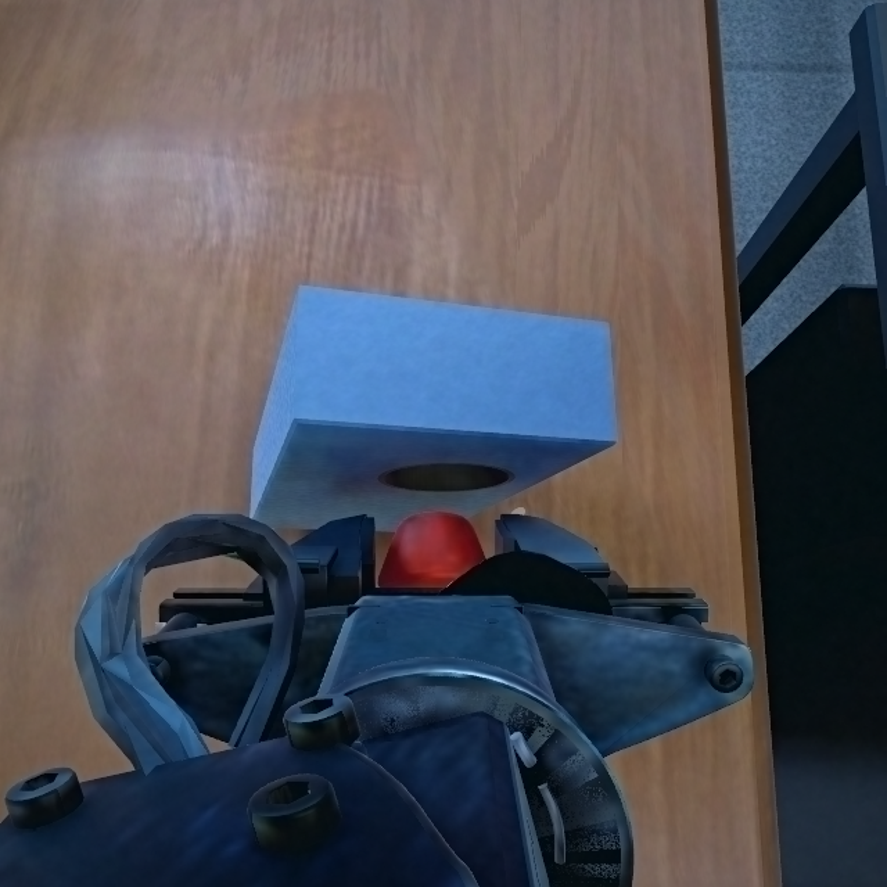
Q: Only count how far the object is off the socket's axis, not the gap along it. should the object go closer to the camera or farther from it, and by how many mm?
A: closer to the camera, 7.7 mm
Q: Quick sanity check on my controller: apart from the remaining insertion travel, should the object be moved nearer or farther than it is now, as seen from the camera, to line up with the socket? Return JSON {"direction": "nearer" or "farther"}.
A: {"direction": "nearer"}
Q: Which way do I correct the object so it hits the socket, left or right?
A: right
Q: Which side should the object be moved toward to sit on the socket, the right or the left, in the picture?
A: right
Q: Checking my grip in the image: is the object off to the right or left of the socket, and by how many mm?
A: Left, 2.6 mm
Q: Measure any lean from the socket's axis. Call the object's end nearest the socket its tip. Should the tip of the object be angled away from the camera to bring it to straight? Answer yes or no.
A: no
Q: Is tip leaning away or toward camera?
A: away
